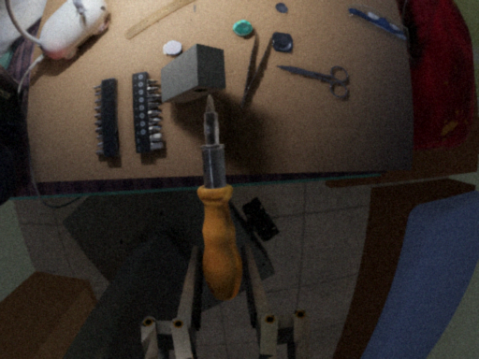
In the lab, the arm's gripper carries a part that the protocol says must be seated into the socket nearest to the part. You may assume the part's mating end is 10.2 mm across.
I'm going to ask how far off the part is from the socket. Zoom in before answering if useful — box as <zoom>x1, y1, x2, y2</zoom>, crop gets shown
<zoom>170, 60, 270, 160</zoom>
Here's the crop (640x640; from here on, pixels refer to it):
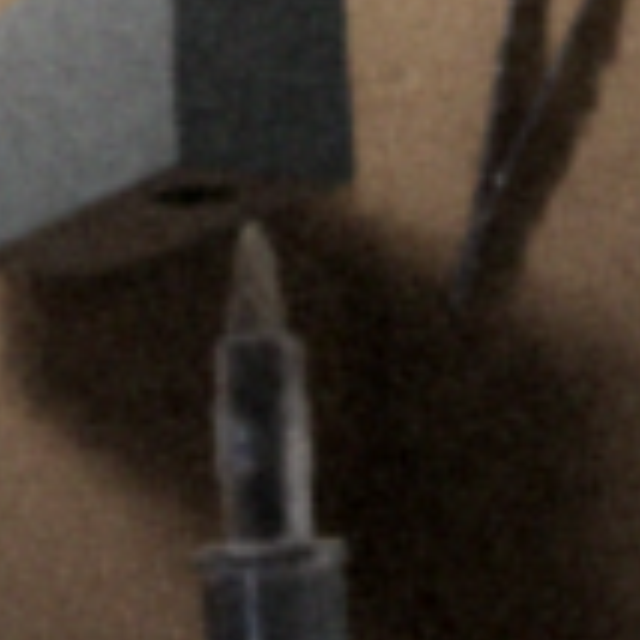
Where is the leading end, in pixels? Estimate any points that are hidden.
[252, 223]
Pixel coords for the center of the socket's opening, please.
[196, 196]
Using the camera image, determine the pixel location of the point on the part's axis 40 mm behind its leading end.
[270, 558]
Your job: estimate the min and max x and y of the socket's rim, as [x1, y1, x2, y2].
[151, 185, 242, 206]
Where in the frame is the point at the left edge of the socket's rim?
[150, 200]
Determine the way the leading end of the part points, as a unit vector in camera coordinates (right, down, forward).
[-0.05, -0.98, -0.20]
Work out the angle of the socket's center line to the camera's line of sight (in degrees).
77°
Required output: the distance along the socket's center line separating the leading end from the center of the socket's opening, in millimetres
7.5 mm
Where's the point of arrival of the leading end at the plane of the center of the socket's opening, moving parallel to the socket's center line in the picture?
[248, 162]
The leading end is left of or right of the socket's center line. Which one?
right
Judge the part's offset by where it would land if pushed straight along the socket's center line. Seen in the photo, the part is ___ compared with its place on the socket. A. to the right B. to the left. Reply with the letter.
A
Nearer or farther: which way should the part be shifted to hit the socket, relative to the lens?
Farther
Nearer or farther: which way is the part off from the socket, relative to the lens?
Nearer
